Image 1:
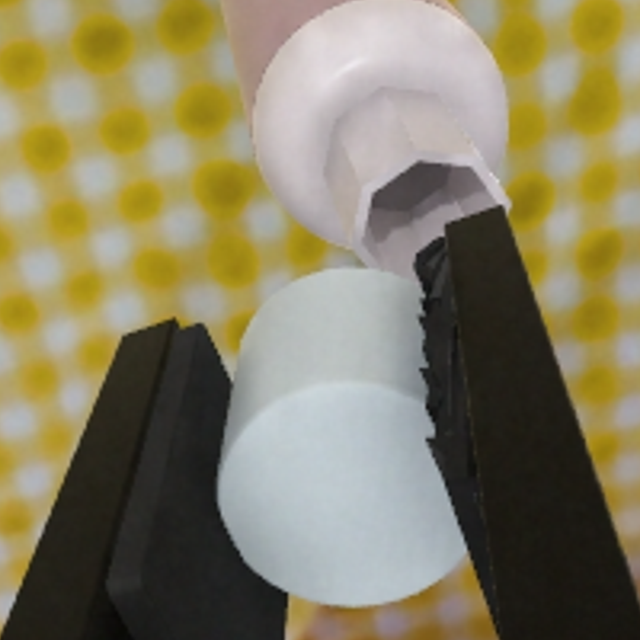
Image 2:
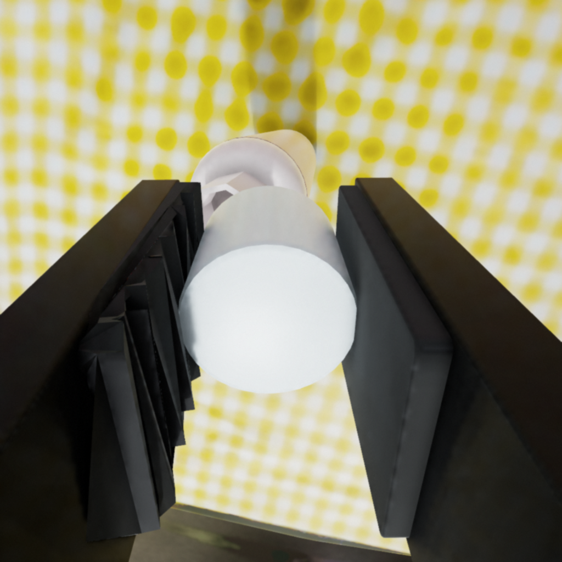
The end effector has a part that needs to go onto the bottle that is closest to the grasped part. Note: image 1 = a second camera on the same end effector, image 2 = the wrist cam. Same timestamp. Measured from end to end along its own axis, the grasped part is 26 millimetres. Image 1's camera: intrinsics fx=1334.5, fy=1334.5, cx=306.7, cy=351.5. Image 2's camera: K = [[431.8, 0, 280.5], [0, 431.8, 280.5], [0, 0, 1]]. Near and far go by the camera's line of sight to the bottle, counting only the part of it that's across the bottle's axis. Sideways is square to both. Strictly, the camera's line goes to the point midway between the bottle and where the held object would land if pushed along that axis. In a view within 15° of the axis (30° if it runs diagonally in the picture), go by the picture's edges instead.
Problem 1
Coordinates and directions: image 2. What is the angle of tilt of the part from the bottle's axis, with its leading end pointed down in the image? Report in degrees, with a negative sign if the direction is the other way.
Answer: -7

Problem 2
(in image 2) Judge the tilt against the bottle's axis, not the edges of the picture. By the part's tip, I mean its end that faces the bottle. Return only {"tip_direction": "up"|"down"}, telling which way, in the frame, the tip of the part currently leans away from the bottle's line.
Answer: {"tip_direction": "up"}

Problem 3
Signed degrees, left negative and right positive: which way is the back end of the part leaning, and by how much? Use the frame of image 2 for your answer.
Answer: +8°

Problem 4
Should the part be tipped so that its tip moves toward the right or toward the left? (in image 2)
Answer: Its tip should move toward the right.

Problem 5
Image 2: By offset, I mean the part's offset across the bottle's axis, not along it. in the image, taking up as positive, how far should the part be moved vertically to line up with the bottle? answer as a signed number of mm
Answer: -1 mm

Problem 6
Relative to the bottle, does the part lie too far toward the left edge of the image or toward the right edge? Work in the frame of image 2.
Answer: It lies too far toward the right edge.

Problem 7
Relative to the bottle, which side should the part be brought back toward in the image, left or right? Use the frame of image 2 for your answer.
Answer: Left

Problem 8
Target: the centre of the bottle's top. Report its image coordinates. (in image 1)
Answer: [431, 223]

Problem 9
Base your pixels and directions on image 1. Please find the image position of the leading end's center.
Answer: [352, 371]

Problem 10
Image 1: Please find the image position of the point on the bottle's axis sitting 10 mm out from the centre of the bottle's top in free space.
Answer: [449, 260]

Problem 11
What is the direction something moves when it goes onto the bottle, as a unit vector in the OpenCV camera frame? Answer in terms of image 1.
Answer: [-0.13, -0.51, 0.85]

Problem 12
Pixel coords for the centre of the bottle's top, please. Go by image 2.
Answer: [221, 226]

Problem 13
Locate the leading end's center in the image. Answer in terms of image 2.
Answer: [269, 250]

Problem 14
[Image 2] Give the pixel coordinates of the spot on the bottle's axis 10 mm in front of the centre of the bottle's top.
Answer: [210, 237]

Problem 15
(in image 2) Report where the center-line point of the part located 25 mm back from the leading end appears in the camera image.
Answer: [268, 323]

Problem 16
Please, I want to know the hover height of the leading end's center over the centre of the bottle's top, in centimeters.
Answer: 2.2 cm

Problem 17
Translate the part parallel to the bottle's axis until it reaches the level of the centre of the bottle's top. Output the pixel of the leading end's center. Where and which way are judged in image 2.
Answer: [282, 223]

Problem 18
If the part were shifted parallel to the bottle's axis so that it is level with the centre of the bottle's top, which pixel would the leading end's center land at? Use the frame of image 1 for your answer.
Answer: [323, 278]
